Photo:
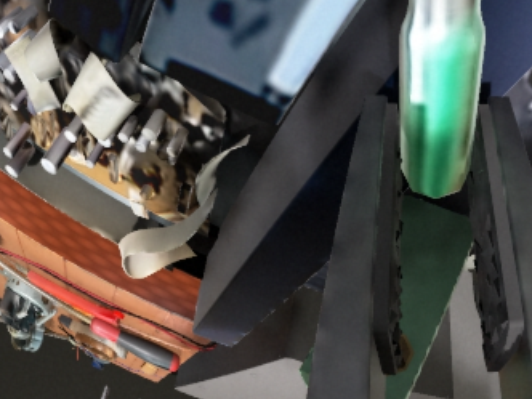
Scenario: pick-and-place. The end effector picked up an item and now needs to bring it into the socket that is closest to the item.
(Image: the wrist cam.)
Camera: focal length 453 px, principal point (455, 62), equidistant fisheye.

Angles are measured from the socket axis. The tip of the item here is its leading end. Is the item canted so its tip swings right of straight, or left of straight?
Right
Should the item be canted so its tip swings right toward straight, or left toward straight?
Left
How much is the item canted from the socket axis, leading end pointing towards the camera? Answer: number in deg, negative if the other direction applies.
-5
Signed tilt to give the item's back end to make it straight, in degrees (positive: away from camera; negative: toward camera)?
+5°
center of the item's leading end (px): (435, 175)
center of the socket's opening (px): (386, 351)
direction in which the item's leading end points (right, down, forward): [-0.06, 0.78, 0.63]
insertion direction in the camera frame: [-0.15, 0.82, 0.55]
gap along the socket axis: 112.5 mm
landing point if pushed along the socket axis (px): (401, 352)
